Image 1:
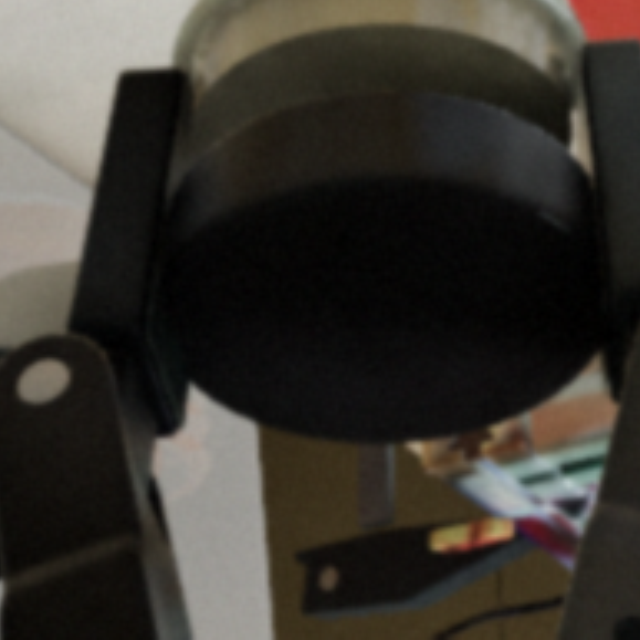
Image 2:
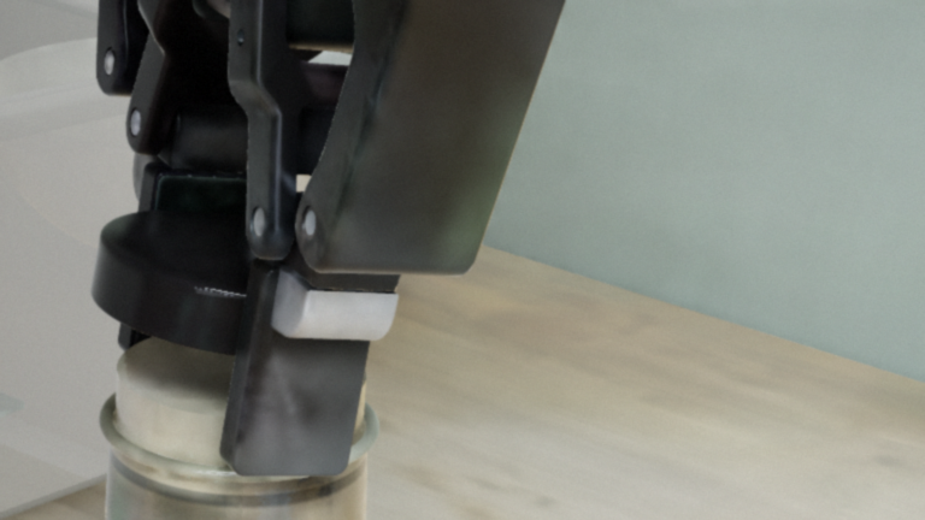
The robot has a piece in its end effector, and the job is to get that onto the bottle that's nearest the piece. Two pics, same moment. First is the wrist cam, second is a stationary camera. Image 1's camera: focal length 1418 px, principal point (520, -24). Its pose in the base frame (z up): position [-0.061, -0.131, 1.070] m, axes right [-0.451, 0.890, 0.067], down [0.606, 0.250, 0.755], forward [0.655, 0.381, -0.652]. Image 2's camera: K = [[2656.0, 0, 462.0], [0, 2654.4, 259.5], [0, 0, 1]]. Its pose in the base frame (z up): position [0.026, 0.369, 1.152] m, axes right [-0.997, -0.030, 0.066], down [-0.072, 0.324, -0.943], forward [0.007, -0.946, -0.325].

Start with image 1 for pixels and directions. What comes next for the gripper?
Tilt the piece's back end 8 degrees farther from the camera, pivoting on its leading end. Move the piece 3 mm closer to the camera. Then guide it straight on.
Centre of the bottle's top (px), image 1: (384, 143)
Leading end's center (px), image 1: (388, 241)
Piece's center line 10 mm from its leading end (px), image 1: (387, 314)
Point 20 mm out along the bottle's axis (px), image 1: (385, 295)
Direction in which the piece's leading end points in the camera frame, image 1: [-0.06, -0.66, 0.75]
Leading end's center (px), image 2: (229, 312)
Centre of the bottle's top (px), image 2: (242, 369)
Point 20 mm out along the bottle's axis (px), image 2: (246, 265)
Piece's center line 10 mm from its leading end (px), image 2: (238, 259)
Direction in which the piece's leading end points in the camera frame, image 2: [-0.19, 0.95, 0.26]
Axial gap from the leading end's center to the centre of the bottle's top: 12 mm
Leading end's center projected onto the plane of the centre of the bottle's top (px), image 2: (227, 371)
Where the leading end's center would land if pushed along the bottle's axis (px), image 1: (387, 156)
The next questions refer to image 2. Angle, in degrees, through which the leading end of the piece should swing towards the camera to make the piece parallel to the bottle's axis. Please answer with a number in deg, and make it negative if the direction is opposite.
-3
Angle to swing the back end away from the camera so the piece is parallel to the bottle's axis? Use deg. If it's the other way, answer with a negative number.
-3
